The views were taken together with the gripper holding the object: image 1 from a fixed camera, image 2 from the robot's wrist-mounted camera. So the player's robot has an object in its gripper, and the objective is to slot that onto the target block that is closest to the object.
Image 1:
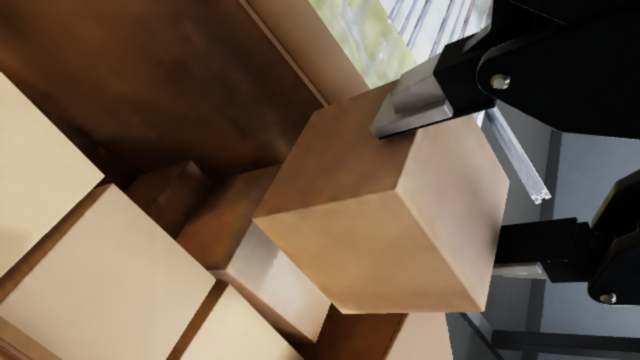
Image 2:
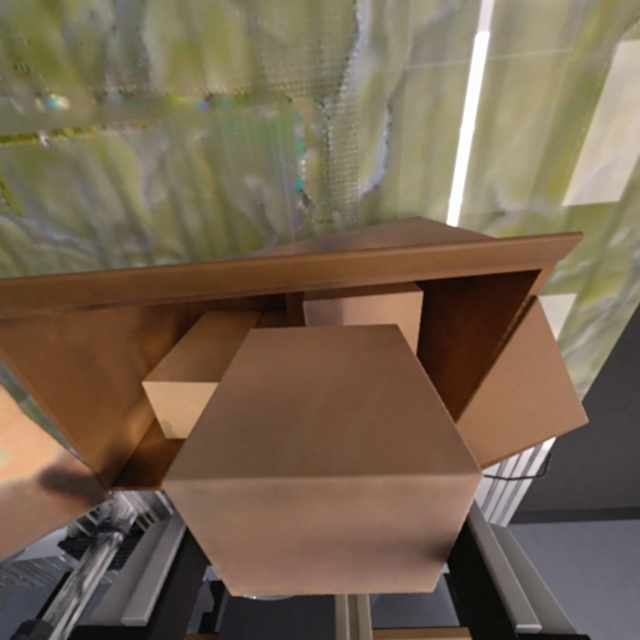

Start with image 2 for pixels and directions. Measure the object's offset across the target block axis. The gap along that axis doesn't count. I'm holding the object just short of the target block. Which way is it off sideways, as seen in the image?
Right.

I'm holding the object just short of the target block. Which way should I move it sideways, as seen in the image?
Left.

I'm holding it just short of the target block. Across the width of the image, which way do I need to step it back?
To the left.

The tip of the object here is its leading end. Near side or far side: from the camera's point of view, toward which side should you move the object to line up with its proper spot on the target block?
Far side

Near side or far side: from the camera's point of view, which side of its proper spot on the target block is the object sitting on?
Near side
